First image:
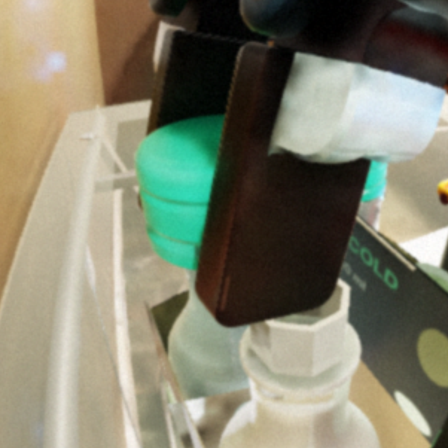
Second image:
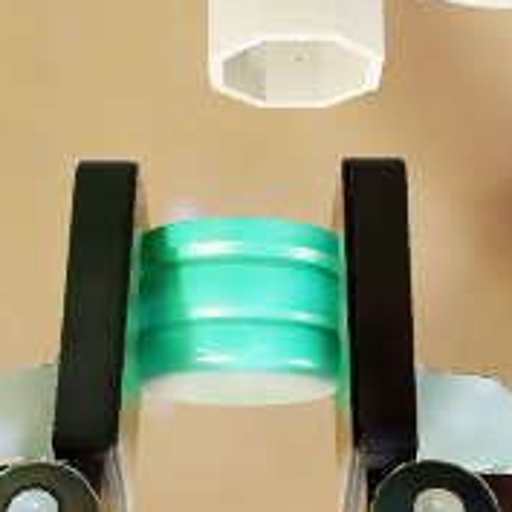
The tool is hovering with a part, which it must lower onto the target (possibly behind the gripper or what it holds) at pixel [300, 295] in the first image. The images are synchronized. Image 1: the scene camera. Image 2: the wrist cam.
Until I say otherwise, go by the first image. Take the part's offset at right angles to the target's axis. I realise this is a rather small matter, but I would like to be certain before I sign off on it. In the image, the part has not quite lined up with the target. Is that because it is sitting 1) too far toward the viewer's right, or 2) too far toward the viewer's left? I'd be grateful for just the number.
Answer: 2

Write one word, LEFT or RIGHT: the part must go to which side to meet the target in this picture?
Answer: RIGHT

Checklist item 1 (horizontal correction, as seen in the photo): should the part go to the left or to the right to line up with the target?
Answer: Right
